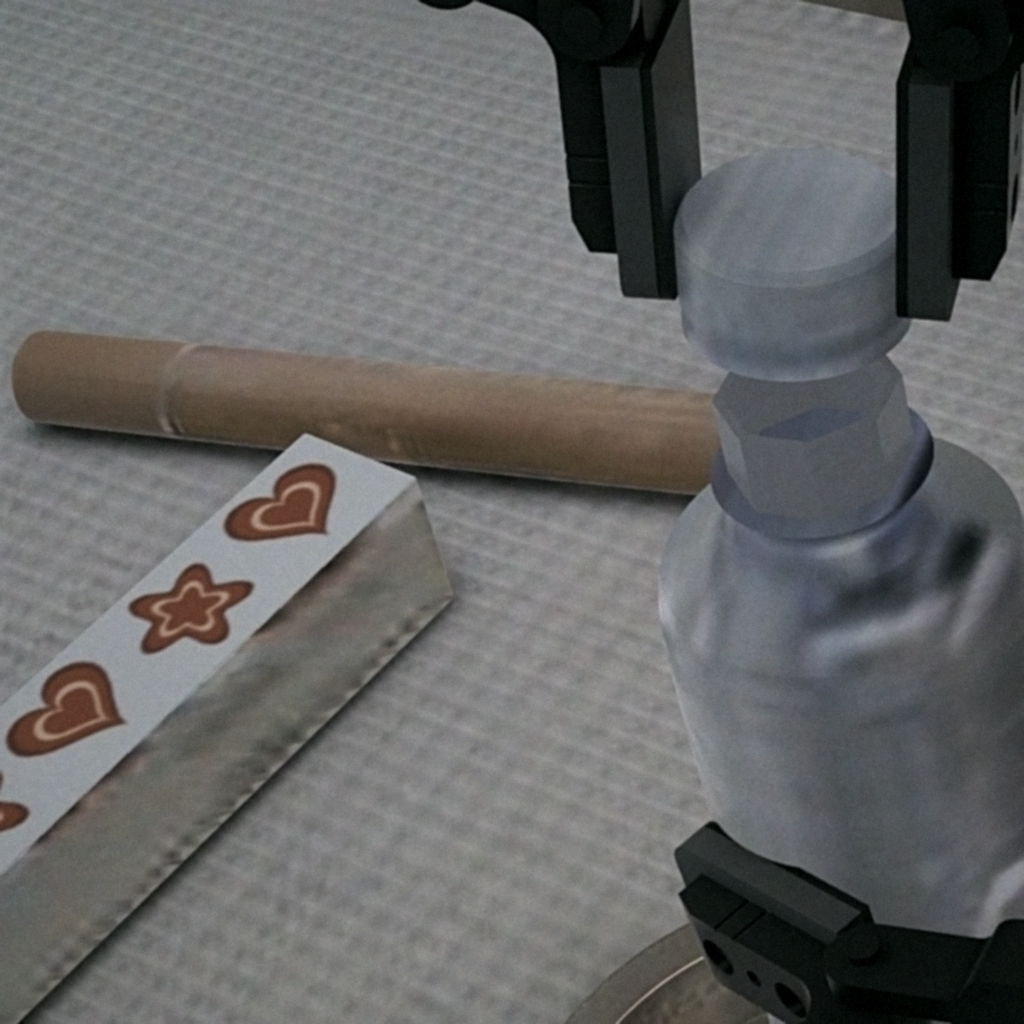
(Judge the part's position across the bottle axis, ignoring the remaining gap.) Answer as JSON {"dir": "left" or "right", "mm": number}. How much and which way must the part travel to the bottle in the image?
{"dir": "left", "mm": 1}
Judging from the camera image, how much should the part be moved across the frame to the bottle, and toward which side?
1 mm toward the left
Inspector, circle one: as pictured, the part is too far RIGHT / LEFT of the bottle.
Right
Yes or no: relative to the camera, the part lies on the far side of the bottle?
Yes
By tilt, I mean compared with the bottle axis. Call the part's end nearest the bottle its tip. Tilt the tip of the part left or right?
Right
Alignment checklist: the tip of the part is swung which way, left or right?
left
